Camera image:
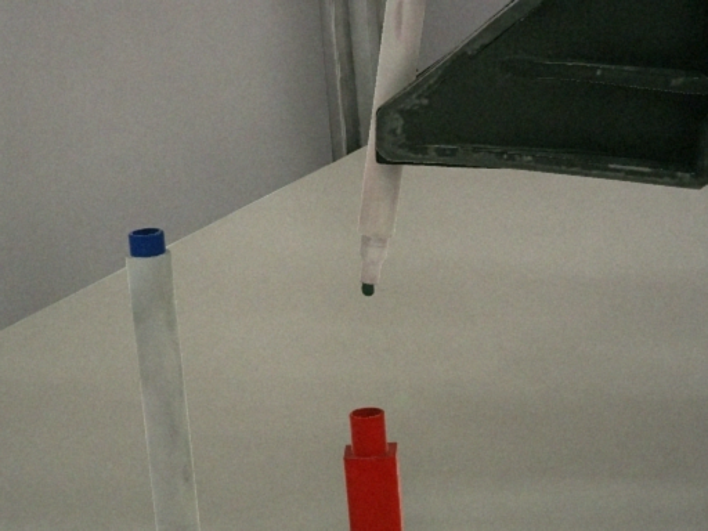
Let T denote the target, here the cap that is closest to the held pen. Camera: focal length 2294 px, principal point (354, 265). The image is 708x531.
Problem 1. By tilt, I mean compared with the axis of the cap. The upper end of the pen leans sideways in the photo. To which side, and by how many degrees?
Right, 12°
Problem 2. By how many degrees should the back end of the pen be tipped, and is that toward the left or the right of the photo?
12°, toward the left.
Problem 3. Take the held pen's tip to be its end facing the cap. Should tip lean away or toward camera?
away
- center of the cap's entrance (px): (366, 412)
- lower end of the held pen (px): (367, 296)
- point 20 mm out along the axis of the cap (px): (360, 336)
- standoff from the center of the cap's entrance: 30.0 mm
